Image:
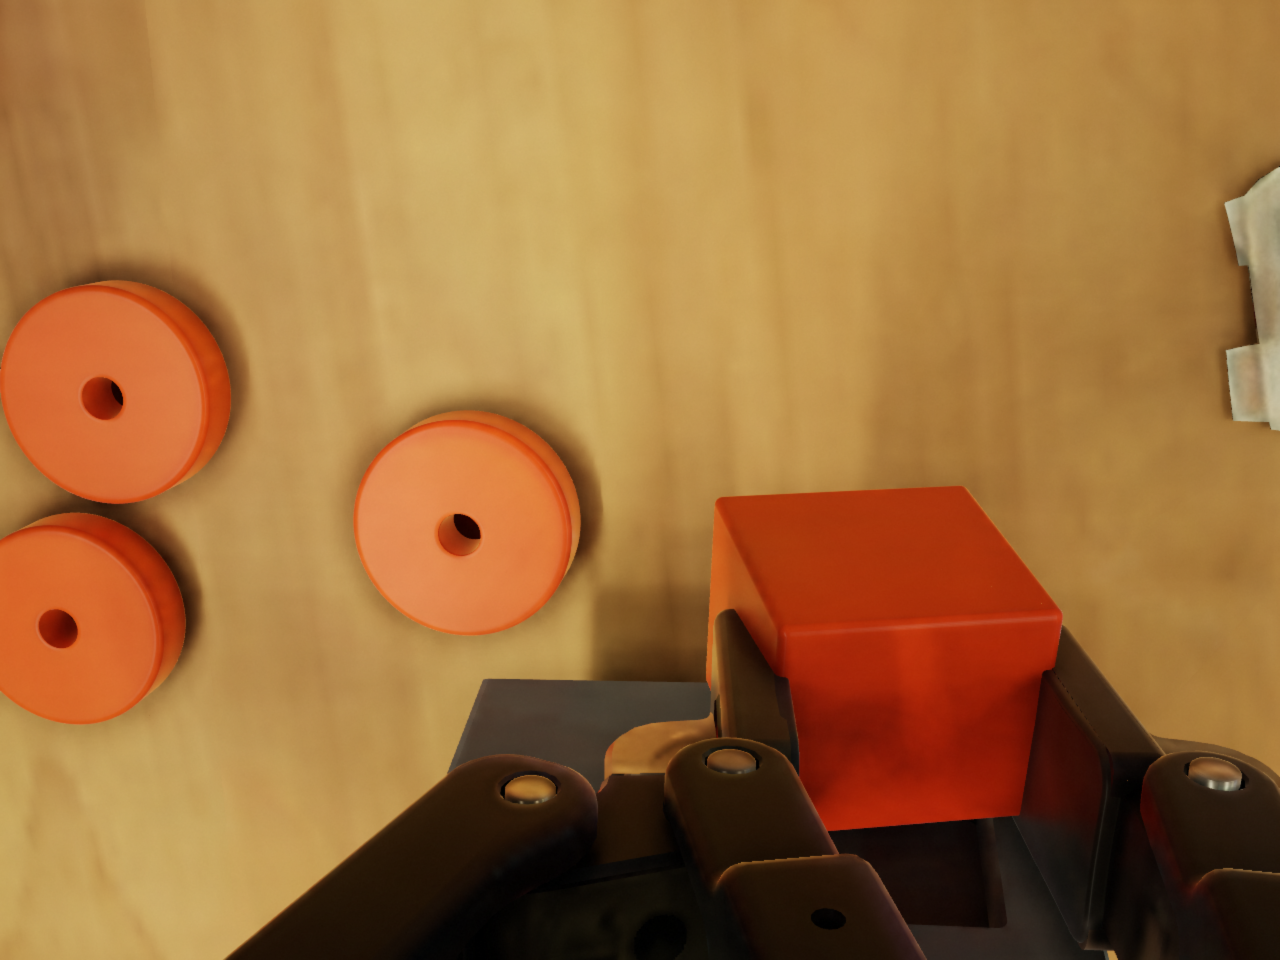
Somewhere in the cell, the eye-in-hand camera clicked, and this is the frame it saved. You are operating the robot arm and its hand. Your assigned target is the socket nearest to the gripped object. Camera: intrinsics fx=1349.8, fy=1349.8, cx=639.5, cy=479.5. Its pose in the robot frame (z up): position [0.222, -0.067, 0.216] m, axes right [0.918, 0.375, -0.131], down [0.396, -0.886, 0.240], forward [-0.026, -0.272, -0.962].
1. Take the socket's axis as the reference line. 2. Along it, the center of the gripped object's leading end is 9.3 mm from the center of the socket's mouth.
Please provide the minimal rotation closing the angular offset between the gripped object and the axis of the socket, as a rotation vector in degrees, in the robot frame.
[1, -1, 4]

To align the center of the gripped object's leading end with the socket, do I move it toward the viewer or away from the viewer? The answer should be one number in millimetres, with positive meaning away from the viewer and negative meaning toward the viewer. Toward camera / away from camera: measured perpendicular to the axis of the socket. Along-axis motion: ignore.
-3.9

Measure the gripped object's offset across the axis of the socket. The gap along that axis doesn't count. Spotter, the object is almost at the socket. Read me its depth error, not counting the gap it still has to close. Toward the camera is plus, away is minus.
-3.9 mm

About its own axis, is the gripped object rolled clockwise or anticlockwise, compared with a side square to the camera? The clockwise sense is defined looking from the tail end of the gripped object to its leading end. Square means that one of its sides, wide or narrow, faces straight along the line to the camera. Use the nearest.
anticlockwise

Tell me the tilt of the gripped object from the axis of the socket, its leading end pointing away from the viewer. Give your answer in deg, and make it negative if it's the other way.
-1.0

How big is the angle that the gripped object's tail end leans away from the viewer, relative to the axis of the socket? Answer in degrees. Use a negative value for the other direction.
+1.0

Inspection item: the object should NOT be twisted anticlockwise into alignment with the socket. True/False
True

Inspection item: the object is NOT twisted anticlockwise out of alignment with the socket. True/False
False

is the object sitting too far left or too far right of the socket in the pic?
too far right

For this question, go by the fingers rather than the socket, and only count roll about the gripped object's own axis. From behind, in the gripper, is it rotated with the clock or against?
against

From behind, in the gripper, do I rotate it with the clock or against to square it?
with

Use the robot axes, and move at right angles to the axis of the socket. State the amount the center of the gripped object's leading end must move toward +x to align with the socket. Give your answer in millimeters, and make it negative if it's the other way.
-0.5

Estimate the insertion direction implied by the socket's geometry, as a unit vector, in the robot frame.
[0.40, -0.89, -0.21]

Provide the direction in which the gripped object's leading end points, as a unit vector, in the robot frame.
[0.33, -0.92, -0.20]

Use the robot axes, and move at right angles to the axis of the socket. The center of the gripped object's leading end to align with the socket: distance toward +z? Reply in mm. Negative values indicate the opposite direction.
+3.8

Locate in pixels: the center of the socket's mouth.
[851, 820]

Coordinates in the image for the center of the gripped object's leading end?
[858, 743]

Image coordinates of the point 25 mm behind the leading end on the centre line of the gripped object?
[877, 572]

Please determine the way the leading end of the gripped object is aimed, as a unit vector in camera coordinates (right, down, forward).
[-0.02, 0.90, 0.43]

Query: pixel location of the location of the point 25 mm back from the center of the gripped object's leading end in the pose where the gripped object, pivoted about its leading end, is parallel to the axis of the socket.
[861, 573]

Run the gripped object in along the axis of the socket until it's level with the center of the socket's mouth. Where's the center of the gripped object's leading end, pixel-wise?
[857, 800]

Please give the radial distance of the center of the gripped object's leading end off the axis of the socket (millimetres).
4.0 mm
